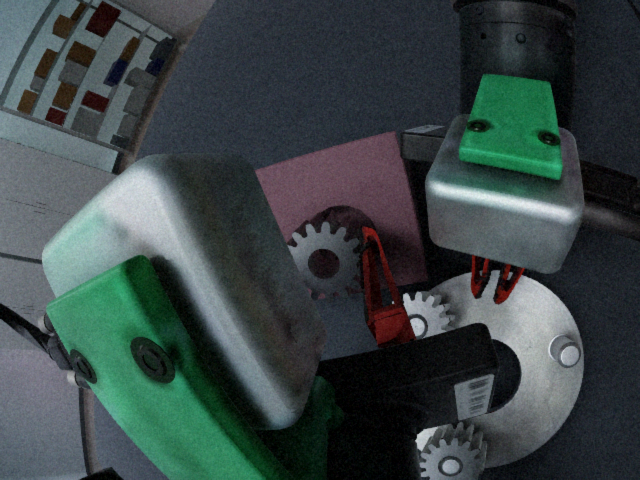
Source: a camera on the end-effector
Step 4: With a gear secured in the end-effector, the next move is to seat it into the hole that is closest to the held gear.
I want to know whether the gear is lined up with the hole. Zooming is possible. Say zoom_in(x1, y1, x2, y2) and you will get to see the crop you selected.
zoom_in(270, 160, 420, 310)
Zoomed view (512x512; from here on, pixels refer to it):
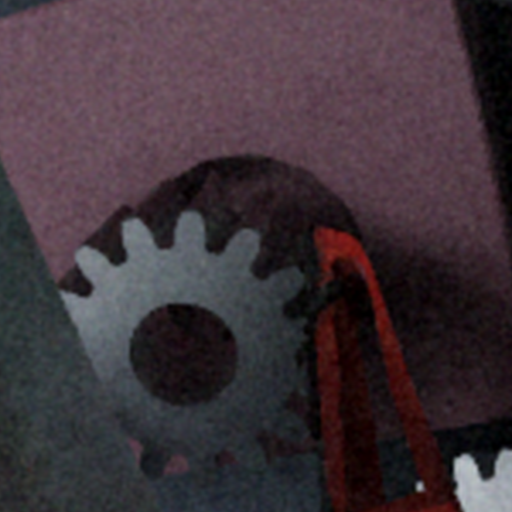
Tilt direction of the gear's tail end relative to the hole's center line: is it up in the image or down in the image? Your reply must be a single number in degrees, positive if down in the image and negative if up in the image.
13
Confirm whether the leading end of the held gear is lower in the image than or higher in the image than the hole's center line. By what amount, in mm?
2.3 mm lower
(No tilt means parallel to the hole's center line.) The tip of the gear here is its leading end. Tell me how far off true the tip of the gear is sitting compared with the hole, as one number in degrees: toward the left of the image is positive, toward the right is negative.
5°
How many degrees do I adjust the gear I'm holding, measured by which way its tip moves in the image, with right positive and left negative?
5°
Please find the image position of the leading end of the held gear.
(210, 299)
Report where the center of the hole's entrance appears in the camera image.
(243, 283)
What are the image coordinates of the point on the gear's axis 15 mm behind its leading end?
(195, 330)
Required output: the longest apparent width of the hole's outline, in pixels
256
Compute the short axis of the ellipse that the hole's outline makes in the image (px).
248
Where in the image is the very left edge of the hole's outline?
(121, 281)
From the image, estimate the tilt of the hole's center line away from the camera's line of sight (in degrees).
13
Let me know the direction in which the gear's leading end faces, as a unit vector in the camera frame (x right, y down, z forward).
[0.19, -0.29, 0.94]
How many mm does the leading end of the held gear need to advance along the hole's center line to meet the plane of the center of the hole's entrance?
Unclear from nearly end-on: roughly 0 to 15 mm. A side view would settle it.
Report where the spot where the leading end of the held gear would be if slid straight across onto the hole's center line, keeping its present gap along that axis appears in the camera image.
(233, 286)
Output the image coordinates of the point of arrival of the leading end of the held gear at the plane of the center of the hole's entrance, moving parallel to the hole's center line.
(222, 296)
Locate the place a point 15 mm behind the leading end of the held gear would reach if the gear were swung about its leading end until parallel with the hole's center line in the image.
(186, 307)
